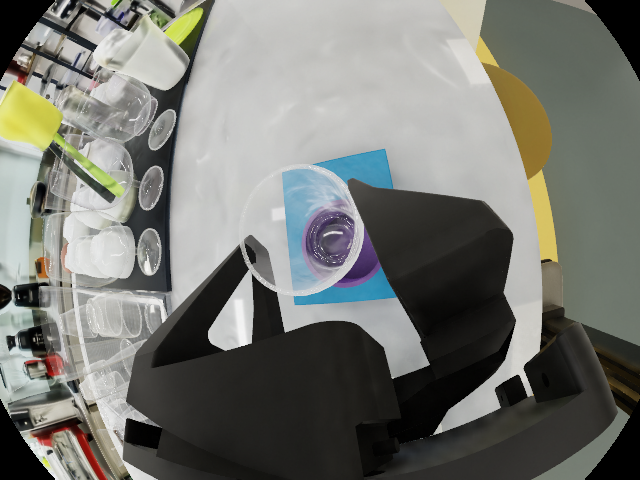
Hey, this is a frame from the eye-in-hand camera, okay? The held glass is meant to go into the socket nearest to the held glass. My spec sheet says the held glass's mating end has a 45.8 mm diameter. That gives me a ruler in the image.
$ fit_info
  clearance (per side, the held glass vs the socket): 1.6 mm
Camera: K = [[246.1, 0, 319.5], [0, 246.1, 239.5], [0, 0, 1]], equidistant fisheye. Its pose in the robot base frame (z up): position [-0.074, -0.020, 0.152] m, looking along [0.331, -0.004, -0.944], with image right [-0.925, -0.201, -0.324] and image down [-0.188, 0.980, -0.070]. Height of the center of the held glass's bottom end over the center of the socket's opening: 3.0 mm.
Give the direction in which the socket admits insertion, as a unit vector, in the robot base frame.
[0.00, 0.00, -1.00]
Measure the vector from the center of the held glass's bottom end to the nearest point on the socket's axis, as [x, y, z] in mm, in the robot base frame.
[-5.1, 0.9, 0.0]
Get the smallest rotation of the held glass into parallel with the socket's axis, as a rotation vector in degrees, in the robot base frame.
[-1, 0, 0]
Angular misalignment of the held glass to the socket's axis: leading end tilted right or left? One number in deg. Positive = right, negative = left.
0
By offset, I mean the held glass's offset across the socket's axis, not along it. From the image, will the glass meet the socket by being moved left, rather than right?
No
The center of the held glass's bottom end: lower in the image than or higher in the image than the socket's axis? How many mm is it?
Higher, 2.0 mm
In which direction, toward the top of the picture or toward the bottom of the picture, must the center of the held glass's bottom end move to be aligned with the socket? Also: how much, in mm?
Down, 2.0 mm
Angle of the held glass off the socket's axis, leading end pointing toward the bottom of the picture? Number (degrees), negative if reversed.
1
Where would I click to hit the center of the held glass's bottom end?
[334, 239]
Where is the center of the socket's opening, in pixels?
[342, 243]
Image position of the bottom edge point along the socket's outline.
[342, 283]
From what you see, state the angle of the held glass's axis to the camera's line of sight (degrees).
17°
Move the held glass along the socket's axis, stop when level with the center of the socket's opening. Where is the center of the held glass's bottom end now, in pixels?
[335, 240]
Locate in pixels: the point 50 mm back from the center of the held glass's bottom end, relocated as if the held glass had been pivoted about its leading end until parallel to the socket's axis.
[301, 231]
